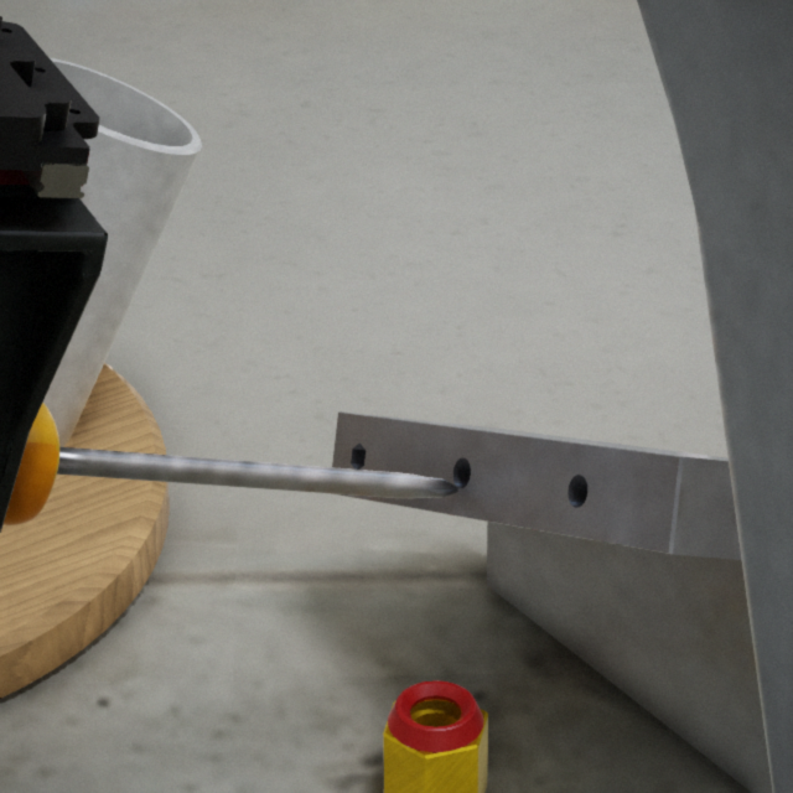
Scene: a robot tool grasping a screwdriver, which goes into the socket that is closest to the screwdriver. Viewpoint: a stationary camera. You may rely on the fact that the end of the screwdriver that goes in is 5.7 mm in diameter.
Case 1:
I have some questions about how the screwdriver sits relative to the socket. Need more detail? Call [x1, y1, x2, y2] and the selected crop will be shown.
[360, 400, 500, 540]
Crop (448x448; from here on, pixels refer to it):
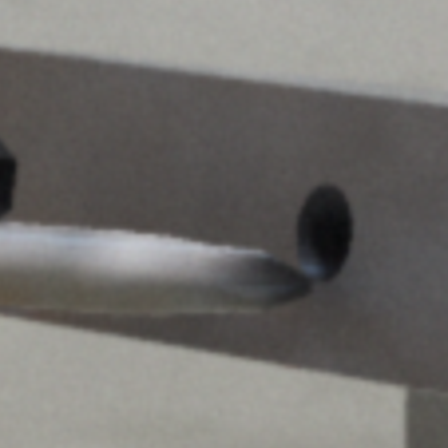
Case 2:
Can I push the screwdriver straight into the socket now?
Not yet. Move the screwdriver 3.8 mm up in the image. Then push it straight in.
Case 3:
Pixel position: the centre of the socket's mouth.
x=323, y=233
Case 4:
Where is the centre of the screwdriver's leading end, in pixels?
x=310, y=287
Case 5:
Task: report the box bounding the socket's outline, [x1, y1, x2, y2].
[296, 184, 352, 283]
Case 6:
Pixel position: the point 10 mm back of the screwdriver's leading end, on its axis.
x=189, y=277
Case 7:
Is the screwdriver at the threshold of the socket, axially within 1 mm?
Yes
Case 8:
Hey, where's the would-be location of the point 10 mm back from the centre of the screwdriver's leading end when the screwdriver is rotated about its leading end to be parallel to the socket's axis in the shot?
x=191, y=276
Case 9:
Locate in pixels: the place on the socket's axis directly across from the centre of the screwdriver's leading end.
x=319, y=233
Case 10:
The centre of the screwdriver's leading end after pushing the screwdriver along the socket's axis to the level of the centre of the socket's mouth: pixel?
x=315, y=287
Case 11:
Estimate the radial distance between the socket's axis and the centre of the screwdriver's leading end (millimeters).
3.8
